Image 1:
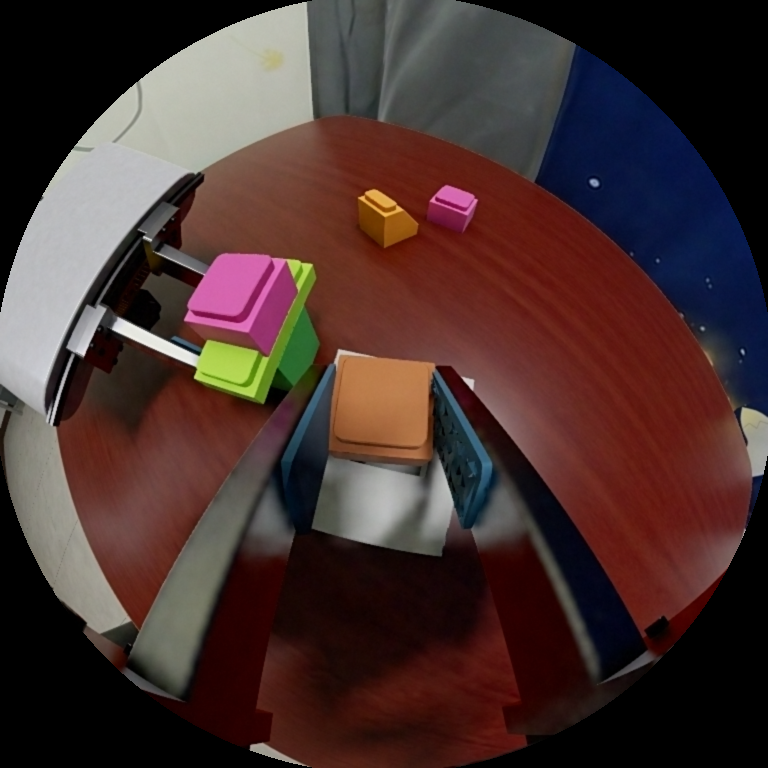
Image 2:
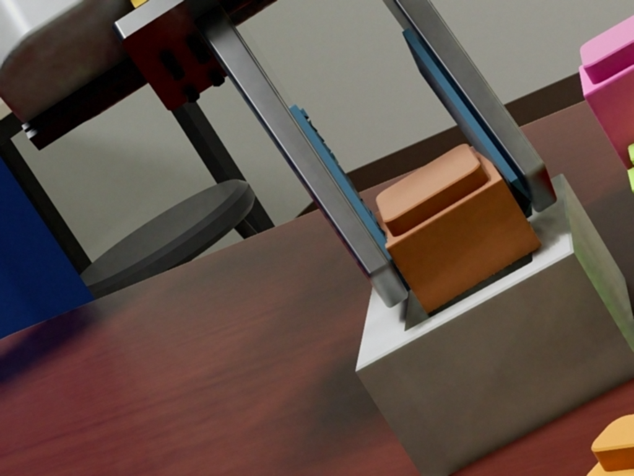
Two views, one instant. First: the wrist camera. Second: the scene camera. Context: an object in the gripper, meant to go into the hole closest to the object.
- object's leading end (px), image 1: (381,420)
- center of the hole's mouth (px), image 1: (389,422)
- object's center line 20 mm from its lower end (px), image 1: (382,403)
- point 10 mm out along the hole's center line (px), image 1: (390,416)
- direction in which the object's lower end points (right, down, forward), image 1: [-0.03, 0.39, 0.92]
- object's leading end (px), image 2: (475,261)
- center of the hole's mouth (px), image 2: (468,274)
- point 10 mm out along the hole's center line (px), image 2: (447,240)
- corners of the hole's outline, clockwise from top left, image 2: (410,286), (530,220), (532,261), (404,331)
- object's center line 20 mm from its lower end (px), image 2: (433,194)
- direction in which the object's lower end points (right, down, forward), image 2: [0.52, 0.82, 0.26]
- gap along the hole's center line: 2 mm
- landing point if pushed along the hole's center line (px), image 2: (479,268)
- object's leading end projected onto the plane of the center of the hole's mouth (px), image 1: (381,421)
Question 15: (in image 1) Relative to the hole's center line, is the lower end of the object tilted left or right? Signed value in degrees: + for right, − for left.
-0.3
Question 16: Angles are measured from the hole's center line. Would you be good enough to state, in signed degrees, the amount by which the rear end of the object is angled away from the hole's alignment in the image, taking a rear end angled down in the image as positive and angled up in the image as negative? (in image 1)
-3.7°
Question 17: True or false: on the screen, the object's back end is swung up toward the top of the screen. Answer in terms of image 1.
True
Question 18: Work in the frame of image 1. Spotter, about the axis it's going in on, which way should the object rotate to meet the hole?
Clockwise
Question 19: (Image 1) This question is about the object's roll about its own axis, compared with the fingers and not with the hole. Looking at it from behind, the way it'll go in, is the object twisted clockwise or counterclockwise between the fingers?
clockwise
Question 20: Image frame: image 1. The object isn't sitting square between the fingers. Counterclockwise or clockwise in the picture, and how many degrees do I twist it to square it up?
Counterclockwise, 5.3°
